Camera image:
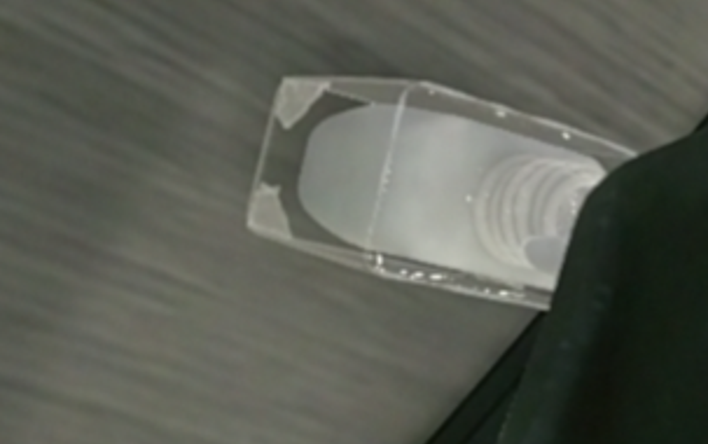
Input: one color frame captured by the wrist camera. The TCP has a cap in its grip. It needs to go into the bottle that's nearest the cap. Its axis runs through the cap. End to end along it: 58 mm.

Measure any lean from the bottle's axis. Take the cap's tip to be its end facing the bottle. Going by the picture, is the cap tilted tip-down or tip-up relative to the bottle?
tip-up
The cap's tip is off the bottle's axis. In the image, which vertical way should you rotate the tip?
Down
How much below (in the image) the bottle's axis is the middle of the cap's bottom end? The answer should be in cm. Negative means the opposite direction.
0.3
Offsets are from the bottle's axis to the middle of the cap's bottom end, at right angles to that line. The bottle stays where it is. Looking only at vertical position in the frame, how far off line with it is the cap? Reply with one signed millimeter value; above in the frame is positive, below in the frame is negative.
-3 mm
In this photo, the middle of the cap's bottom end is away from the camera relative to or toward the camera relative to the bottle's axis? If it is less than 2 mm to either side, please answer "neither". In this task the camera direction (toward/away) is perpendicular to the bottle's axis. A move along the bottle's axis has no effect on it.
Toward
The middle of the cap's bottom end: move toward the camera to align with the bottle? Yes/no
No
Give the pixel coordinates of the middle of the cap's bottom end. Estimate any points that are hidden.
(531, 246)
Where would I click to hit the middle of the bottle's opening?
(588, 222)
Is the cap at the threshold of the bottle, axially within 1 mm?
Yes
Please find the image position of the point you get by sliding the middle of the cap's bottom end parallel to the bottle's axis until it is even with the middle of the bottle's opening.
(528, 245)
